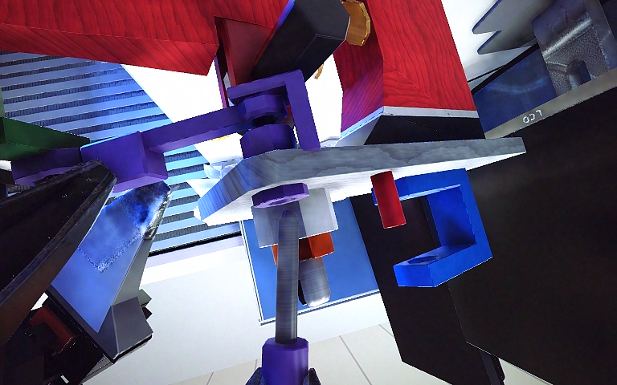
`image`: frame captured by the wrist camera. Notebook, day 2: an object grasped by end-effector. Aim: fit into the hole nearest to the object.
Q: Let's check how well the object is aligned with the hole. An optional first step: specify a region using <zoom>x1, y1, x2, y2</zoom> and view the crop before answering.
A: <zoom>210, 150, 350, 290</zoom>
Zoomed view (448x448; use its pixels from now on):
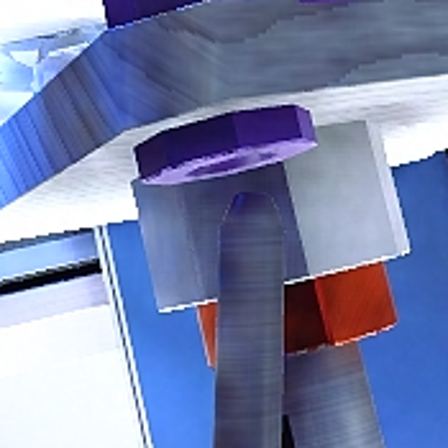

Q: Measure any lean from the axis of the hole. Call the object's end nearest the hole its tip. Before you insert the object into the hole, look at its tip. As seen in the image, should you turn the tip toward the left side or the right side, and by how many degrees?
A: The left side, 14 degrees

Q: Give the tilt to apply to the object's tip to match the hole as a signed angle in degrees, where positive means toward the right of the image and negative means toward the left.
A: -14°

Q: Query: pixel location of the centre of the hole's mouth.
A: [231, 164]

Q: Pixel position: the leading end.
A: [253, 193]

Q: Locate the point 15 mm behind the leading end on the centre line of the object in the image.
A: [249, 337]

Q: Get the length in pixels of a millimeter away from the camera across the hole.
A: 1.1

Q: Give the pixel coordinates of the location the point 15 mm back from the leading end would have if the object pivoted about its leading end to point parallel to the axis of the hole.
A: [285, 332]

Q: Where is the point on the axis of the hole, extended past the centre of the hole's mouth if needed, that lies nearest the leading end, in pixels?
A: [238, 197]

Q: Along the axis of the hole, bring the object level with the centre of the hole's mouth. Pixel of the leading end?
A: [245, 161]

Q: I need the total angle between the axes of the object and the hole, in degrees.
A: 15
